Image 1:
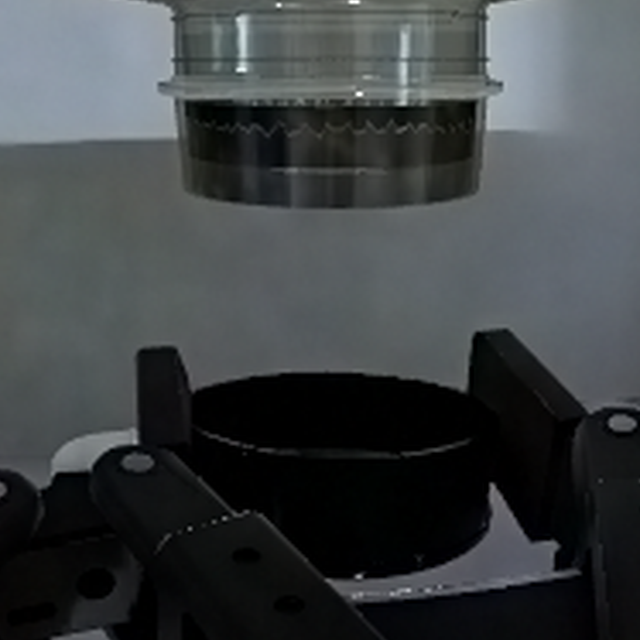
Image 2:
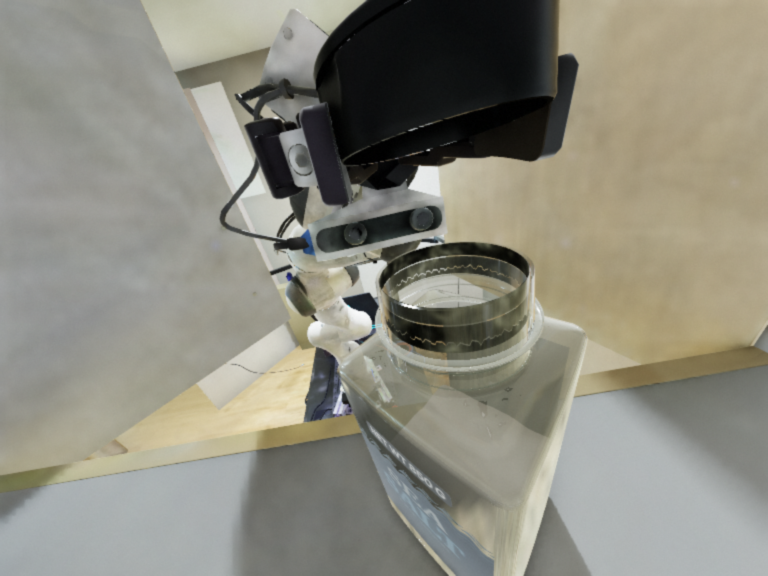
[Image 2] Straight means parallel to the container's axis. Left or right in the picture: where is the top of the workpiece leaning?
Left

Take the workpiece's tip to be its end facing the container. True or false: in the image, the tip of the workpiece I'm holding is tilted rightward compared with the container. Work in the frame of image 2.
True

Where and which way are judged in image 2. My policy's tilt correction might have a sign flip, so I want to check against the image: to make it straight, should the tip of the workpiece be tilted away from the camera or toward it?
The tip should be tilted away from the camera.

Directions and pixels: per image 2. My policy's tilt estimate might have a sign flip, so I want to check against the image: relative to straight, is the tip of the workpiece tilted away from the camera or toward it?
The tip is tilted toward the camera.

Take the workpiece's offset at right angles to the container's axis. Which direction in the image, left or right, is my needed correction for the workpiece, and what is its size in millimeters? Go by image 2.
Right, 0.6 mm

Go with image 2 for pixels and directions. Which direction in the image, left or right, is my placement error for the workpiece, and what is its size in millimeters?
Left, 0.6 mm

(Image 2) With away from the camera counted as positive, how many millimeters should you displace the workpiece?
-5.0 mm

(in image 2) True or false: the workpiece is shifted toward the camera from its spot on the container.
False

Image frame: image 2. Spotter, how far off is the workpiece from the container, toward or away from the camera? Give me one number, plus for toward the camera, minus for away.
-5.0 mm
